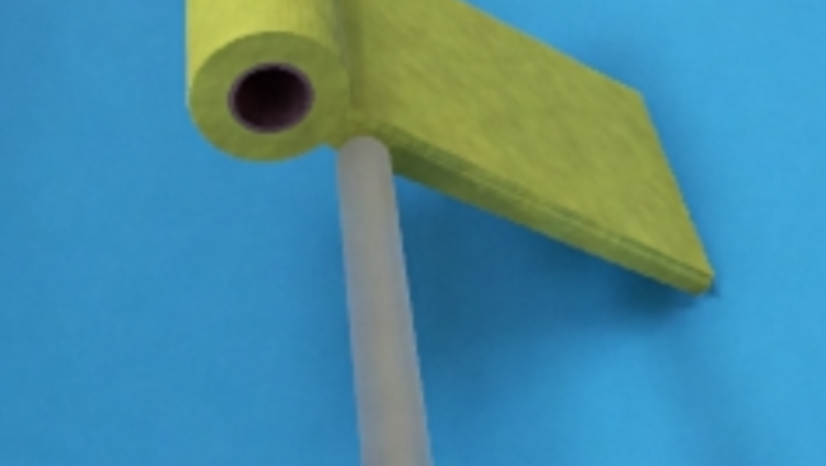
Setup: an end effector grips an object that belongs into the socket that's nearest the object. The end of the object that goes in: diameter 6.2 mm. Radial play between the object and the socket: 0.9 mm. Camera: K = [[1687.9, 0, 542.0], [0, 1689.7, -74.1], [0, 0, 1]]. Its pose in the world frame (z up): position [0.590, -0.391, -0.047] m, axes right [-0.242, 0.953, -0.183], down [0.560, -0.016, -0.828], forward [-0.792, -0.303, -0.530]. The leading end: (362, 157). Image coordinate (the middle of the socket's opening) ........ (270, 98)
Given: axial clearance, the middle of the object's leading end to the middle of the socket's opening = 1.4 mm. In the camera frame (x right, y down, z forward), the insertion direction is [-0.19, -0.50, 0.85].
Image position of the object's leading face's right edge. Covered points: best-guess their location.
(389, 154)

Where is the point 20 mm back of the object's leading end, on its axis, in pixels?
(375, 264)

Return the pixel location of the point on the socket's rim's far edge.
(275, 127)

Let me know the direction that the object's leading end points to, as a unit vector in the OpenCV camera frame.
[-0.16, -0.42, 0.89]

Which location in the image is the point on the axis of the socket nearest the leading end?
(271, 105)

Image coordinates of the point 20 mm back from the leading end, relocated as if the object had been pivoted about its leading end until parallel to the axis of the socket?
(381, 279)

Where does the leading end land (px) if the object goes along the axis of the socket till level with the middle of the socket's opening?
(361, 150)

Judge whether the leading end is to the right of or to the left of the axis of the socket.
Right

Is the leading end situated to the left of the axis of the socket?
No

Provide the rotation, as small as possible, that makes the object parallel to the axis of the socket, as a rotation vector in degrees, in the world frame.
[-2, 5, 1]

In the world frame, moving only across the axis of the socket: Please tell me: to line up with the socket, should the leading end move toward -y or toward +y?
-y

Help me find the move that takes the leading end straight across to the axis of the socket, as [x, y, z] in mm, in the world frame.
[3.3, -6.9, 10.1]

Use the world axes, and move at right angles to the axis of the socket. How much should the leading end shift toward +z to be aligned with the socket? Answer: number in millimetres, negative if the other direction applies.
10.1

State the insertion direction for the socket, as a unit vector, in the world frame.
[-0.90, -0.43, 0.00]

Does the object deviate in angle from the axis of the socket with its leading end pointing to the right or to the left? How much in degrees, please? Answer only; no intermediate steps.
Right, 1.4°

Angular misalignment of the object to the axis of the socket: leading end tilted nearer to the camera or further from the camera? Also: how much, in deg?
Further, 5.6°

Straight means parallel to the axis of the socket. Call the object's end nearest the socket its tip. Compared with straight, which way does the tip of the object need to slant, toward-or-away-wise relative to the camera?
Toward the camera

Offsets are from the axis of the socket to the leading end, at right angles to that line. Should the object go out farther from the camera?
No
